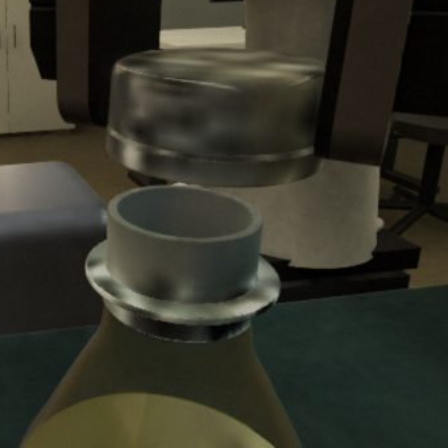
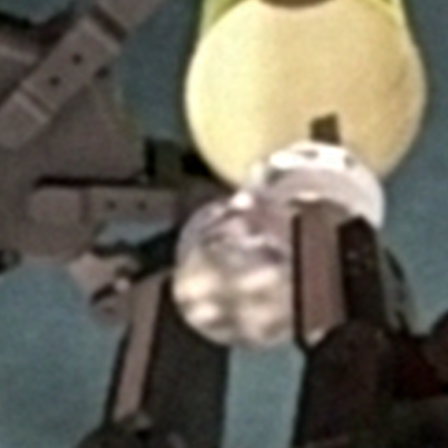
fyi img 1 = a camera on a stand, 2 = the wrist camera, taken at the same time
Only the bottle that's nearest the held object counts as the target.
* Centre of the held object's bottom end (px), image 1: (209, 151)
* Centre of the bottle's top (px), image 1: (182, 208)
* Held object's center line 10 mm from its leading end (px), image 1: (215, 79)
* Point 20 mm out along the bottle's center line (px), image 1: (190, 90)
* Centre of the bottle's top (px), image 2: (309, 240)
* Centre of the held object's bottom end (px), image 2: (250, 255)
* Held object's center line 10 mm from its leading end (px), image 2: (248, 287)
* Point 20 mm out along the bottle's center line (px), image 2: (313, 301)
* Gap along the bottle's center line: 14 mm
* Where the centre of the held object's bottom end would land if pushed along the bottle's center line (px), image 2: (251, 215)
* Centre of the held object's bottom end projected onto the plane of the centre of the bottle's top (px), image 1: (202, 243)

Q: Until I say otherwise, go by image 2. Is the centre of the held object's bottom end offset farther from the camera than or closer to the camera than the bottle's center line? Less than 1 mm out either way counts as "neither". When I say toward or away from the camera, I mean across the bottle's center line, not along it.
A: Closer

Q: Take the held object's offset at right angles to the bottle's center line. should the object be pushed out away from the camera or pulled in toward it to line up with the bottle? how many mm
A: pushed out away from the camera, 7 mm

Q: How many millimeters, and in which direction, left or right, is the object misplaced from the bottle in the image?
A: 12 mm, left

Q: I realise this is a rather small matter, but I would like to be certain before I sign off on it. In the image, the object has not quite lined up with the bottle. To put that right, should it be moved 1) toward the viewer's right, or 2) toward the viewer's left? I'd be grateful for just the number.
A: 1

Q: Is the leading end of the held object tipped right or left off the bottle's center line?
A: Right

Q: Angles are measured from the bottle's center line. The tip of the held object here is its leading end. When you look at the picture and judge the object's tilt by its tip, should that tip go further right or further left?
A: The tip should go further left.

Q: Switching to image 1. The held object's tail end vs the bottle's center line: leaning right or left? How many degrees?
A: Right, 0.8°
